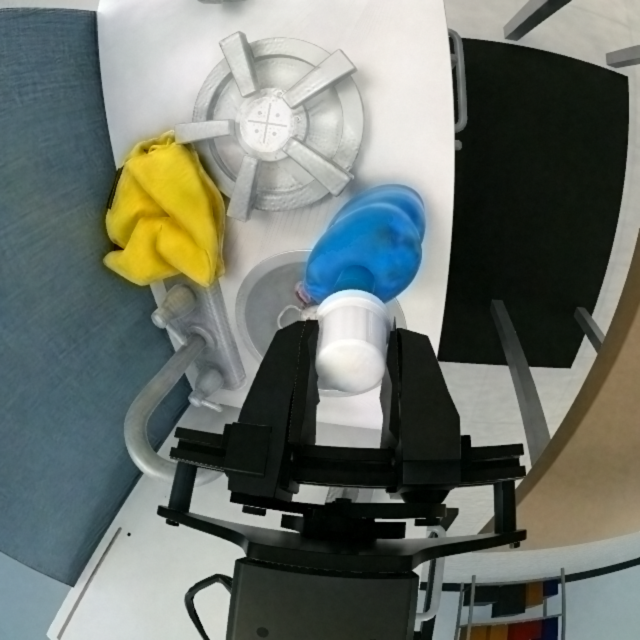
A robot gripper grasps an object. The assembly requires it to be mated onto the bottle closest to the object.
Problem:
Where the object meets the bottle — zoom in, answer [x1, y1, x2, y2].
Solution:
[260, 240, 430, 410]
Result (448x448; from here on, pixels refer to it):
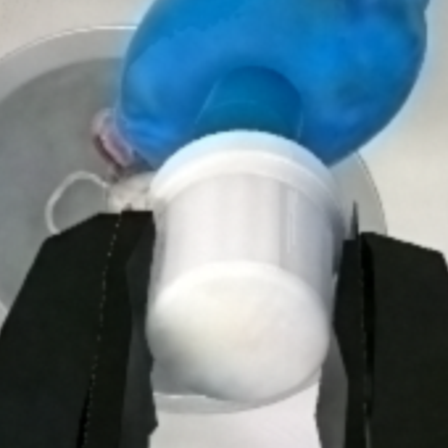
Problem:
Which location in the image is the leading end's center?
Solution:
(244, 216)
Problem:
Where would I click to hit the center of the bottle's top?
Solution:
(242, 146)
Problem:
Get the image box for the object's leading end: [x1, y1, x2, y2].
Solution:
[145, 128, 344, 293]
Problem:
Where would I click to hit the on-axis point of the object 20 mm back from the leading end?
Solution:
(239, 320)
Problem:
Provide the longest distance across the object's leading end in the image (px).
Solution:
199 px
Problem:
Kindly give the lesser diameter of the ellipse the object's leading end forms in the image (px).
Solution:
165 px
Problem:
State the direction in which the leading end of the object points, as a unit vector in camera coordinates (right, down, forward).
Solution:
[0.11, -0.55, 0.83]
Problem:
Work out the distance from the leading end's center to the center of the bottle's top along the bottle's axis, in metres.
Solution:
0.0191 m
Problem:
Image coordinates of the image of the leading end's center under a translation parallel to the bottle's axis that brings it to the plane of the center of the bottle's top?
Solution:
(266, 145)
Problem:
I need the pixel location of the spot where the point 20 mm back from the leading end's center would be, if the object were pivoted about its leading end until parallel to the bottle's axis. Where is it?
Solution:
(212, 317)
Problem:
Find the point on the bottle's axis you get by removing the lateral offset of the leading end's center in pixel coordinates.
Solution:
(217, 217)
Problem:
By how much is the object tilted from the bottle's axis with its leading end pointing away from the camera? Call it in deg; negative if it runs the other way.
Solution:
2
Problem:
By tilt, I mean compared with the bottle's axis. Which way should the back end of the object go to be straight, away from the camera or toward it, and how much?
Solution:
Away from the camera, 2 degrees.
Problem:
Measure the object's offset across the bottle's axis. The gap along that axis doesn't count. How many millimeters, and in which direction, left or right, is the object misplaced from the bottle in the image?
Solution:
3.3 mm, right
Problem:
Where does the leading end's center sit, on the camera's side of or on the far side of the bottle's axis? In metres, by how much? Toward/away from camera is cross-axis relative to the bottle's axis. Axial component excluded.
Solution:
camera's side, 0.0015 m
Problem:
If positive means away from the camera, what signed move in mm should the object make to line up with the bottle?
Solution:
+1.5 mm
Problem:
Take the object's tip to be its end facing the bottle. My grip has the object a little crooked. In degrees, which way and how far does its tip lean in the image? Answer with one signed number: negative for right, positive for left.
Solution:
8°
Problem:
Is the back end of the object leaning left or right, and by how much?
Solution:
Right, 8°
